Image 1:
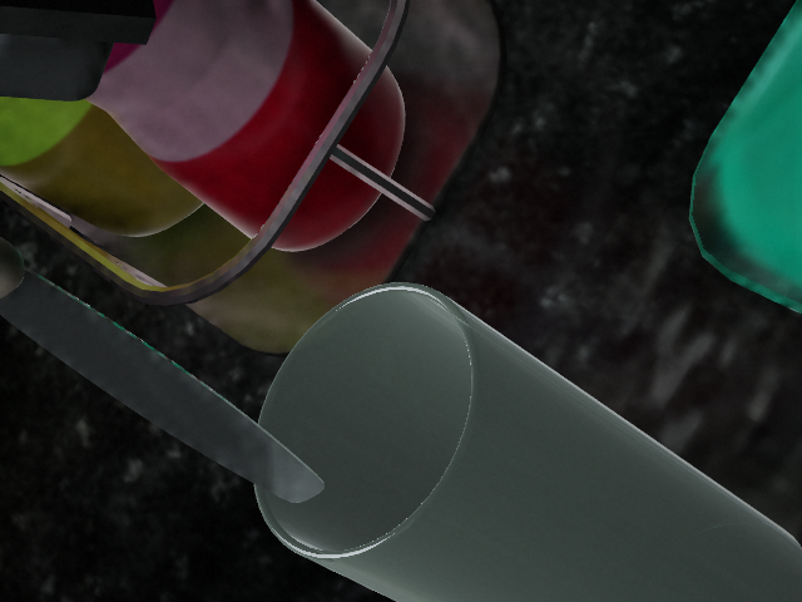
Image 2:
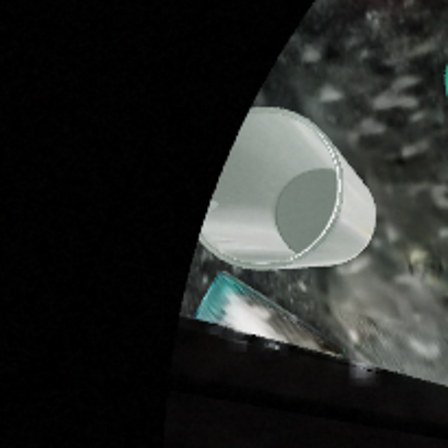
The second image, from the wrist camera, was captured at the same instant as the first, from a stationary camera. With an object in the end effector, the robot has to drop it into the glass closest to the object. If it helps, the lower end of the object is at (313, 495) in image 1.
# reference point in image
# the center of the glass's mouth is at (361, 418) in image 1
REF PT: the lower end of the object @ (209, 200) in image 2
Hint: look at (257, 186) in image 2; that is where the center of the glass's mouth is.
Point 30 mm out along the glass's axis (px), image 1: (274, 369)
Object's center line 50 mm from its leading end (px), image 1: (188, 416)
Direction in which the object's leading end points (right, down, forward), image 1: [0.50, 0.38, 0.78]
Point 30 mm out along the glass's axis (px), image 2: (234, 177)
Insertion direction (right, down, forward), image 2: [0.49, 0.17, 0.86]
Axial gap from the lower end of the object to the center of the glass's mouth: 3 mm
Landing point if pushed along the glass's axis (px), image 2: (212, 201)
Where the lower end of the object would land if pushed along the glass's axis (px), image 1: (321, 499)

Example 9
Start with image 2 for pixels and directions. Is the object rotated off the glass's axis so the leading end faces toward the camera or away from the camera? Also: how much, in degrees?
Away, 7°

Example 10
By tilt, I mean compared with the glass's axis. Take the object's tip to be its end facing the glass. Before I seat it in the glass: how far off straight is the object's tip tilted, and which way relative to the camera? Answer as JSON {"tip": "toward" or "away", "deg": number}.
{"tip": "away", "deg": 7}

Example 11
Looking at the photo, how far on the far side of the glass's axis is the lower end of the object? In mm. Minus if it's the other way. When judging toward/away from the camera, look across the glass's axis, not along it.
+17

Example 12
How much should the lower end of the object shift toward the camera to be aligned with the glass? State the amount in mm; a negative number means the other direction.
+17

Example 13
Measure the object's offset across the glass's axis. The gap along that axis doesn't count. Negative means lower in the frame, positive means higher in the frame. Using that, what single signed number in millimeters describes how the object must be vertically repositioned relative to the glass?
+11 mm

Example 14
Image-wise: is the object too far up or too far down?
Too far down

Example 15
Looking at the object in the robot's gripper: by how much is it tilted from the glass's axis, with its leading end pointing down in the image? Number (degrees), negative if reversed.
-6

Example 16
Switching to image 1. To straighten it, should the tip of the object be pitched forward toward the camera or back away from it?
The tip should be pitched forward toward the camera.
